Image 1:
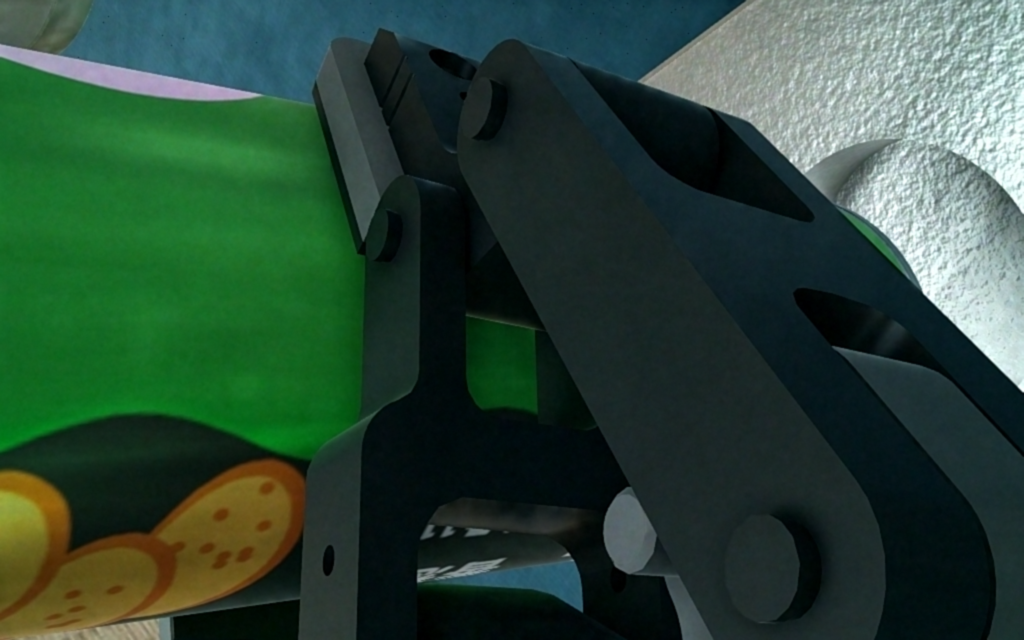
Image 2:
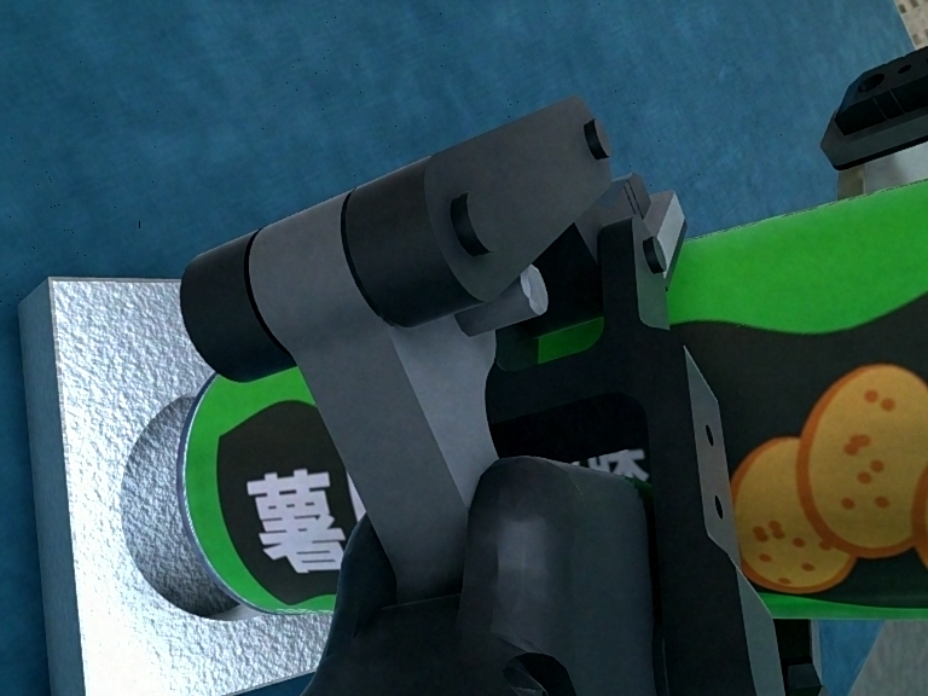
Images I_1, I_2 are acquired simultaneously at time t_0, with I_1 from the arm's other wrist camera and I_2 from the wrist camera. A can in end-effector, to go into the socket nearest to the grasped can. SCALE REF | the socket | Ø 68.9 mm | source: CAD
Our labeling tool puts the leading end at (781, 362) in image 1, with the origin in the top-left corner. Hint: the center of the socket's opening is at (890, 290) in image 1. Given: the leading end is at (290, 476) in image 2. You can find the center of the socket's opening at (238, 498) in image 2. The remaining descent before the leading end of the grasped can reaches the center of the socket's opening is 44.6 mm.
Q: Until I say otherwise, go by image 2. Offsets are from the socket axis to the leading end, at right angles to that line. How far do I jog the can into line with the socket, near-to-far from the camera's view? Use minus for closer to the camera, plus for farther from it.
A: +6 mm

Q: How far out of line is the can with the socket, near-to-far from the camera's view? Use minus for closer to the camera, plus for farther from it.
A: -6 mm

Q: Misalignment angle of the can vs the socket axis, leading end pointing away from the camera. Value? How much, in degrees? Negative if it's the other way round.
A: -13

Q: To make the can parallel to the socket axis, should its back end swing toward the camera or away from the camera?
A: toward

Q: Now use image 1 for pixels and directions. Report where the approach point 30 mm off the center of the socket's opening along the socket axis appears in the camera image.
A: (820, 313)

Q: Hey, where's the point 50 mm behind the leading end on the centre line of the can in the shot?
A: (606, 358)

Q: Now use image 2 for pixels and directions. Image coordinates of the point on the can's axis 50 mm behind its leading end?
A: (443, 457)

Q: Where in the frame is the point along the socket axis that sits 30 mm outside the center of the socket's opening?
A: (287, 491)

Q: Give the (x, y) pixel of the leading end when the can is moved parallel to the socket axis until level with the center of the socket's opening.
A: (216, 489)

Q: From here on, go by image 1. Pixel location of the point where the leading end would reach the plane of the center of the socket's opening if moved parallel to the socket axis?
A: (888, 322)

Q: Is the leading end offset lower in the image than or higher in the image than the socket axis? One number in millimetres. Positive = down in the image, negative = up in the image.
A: 7
